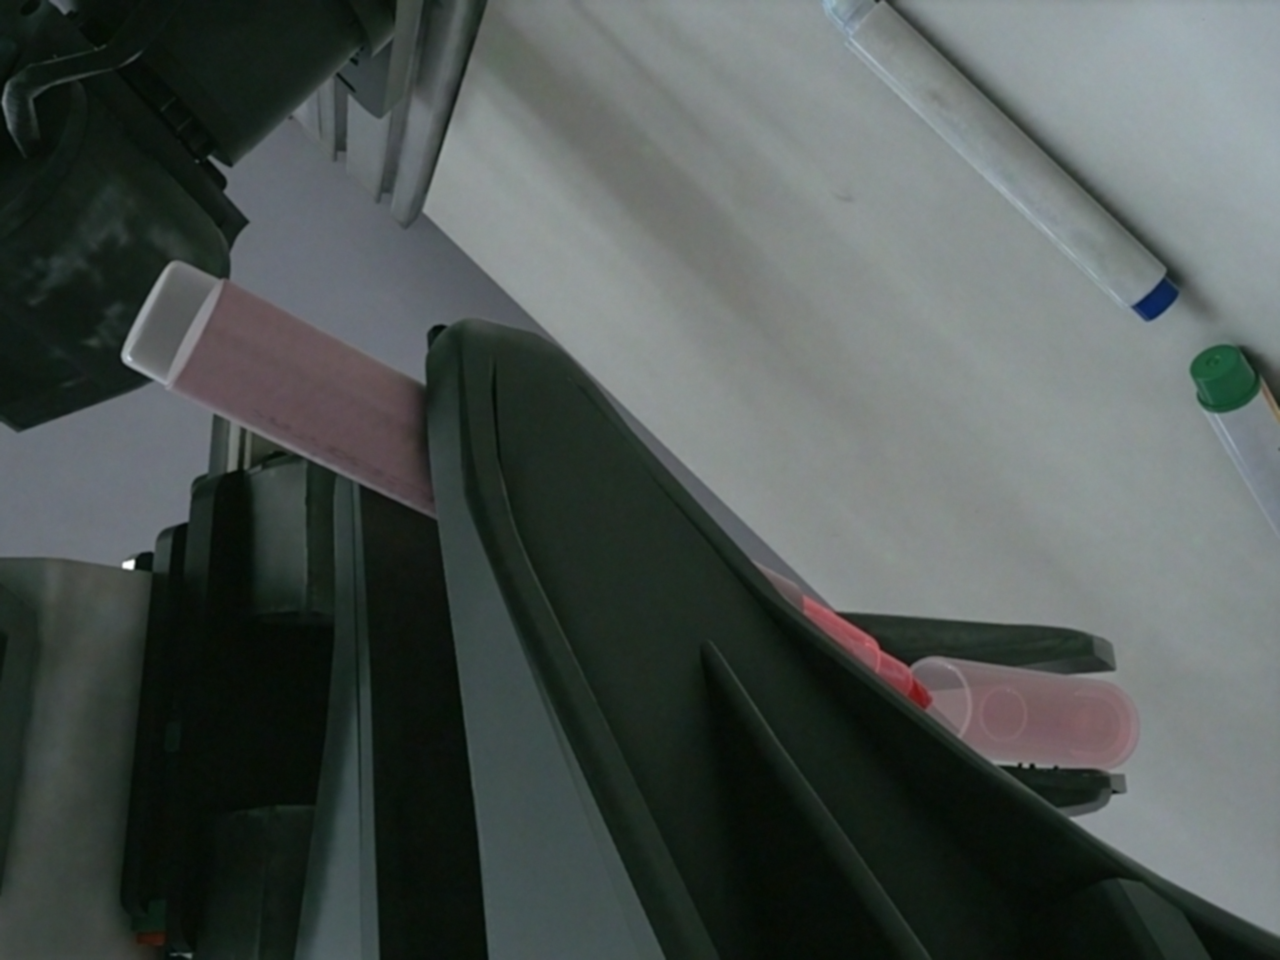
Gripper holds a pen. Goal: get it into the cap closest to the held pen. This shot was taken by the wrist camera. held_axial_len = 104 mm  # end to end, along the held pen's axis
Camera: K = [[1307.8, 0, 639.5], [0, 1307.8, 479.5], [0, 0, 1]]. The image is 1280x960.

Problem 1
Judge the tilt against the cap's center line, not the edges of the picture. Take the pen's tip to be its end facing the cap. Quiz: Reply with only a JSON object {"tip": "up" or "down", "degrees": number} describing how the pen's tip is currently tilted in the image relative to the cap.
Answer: {"tip": "down", "degrees": 15.1}
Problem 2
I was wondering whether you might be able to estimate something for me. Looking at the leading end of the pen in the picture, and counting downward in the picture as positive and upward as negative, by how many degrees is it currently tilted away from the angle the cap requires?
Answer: +15.1°
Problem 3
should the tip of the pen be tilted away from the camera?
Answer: yes
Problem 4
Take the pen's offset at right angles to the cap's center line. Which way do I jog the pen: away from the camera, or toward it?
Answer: away
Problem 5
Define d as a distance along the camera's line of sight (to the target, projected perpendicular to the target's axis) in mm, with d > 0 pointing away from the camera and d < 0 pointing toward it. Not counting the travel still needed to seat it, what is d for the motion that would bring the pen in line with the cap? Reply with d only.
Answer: 2.2
